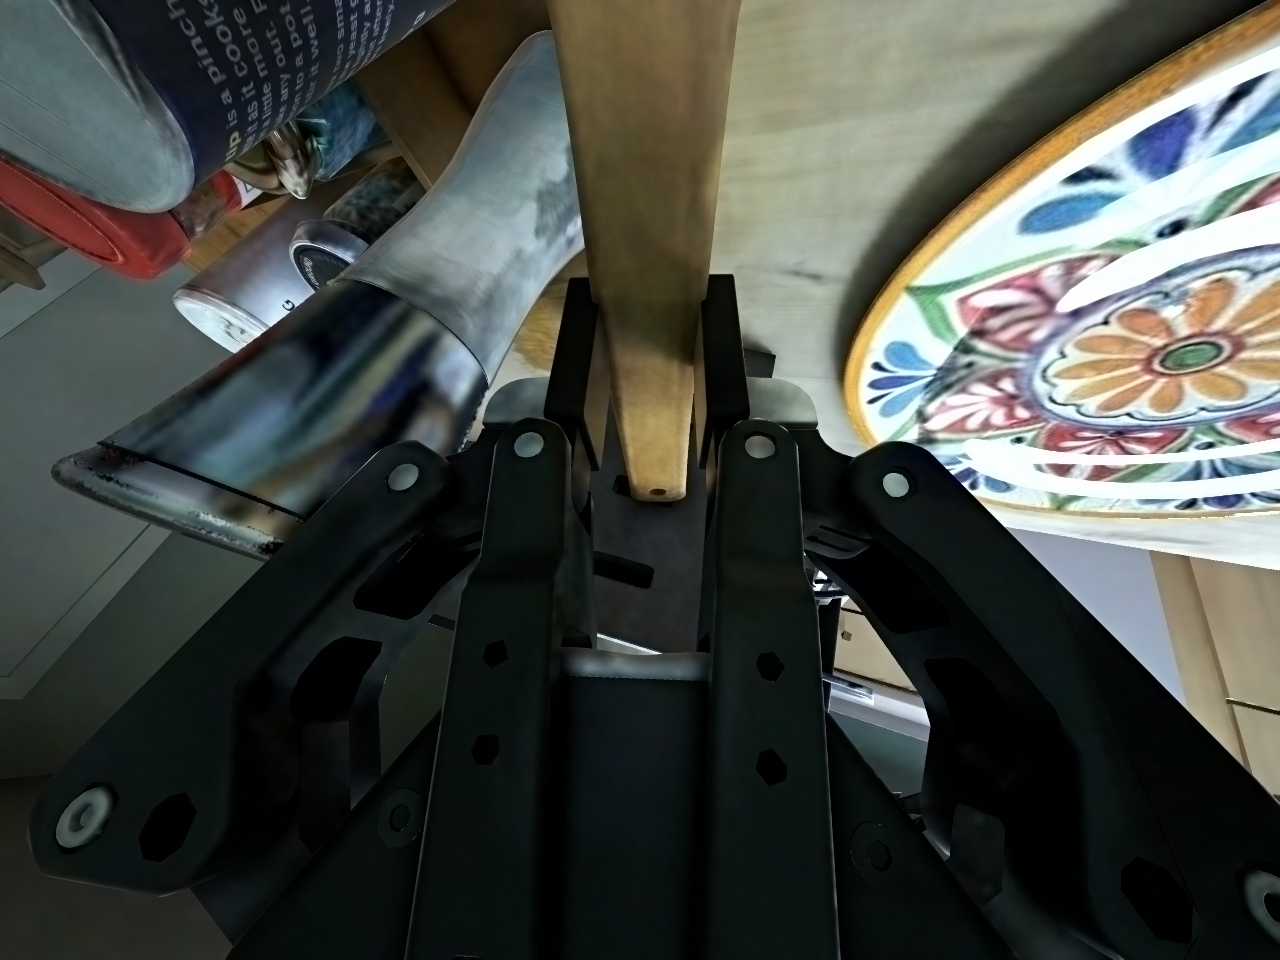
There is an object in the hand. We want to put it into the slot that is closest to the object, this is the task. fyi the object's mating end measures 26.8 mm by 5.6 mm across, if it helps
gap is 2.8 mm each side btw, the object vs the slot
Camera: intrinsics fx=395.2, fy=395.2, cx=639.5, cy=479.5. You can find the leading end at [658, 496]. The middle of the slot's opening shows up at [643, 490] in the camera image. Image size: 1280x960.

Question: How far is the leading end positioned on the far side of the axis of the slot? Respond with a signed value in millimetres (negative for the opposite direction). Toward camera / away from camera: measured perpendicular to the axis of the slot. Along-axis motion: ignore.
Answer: -3.5

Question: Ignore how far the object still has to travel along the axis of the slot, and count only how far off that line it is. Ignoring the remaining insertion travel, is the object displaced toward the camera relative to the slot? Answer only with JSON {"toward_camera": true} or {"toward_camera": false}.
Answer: {"toward_camera": true}

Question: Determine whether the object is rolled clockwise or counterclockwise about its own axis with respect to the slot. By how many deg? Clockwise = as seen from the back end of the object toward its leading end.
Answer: counterclockwise, 15°

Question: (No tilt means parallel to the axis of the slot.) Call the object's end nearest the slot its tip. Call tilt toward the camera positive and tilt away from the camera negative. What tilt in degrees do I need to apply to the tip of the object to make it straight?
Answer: +4°

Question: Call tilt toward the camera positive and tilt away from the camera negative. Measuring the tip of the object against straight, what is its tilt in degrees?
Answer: -4°
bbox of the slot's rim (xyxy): [610, 473, 676, 508]
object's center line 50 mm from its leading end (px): [657, 455]
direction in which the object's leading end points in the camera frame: [0.05, 0.37, 0.93]
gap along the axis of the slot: 2.2 mm
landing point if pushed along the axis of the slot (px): [658, 498]
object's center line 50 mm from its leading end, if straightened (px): [665, 448]
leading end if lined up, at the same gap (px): [643, 488]
